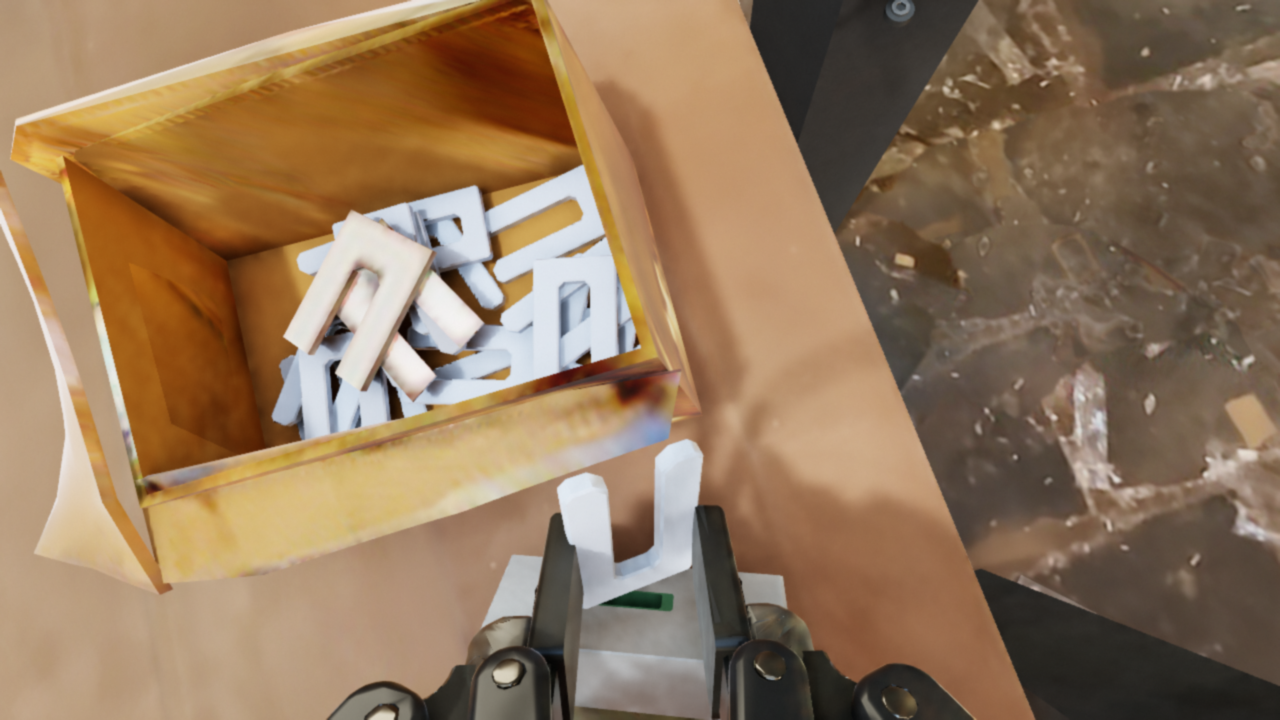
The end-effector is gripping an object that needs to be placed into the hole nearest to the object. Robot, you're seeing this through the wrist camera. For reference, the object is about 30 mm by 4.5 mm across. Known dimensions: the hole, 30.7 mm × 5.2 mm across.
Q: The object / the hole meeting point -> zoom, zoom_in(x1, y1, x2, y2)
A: zoom_in(450, 310, 860, 720)
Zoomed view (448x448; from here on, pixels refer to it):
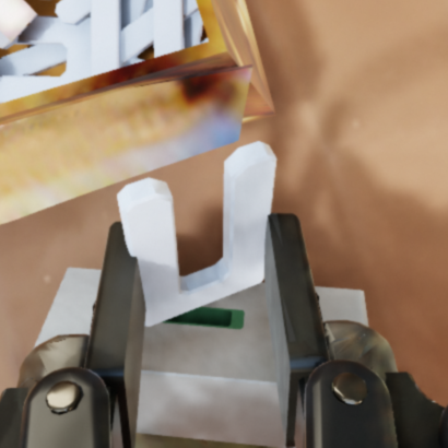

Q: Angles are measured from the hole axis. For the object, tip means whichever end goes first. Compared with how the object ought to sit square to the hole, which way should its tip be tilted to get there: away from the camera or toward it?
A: Toward it

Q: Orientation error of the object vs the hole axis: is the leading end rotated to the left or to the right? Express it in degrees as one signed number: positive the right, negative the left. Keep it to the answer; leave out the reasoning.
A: +1

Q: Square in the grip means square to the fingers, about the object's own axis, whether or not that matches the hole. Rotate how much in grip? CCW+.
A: -21°

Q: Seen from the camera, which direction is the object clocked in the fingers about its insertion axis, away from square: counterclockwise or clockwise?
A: counterclockwise

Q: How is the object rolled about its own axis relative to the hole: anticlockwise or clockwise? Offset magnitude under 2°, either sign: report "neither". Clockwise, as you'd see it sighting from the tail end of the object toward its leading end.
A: anticlockwise

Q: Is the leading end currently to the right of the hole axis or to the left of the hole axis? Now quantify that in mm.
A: right, 7.6 mm

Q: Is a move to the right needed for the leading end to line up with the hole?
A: no

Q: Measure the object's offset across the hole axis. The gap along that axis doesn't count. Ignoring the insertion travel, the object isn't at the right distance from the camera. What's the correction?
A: Move it farther from the camera.

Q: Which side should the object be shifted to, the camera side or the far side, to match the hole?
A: The far side, 10.9 mm.

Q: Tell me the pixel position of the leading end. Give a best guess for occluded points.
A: (202, 296)

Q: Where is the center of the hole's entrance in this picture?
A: (172, 313)

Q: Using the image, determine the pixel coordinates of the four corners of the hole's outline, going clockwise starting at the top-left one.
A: (117, 301), (232, 310), (230, 326), (112, 316)

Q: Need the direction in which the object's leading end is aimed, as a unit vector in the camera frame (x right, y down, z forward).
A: [0.01, 0.72, 0.70]

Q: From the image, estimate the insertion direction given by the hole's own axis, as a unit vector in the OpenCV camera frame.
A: [0.01, 0.90, 0.43]

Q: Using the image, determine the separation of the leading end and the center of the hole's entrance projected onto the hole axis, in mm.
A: 16.8 mm

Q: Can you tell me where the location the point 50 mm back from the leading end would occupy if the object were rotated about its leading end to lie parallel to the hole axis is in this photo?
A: (200, 111)

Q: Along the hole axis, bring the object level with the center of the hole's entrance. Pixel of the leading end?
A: (203, 347)

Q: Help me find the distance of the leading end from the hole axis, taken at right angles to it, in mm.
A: 13.3 mm
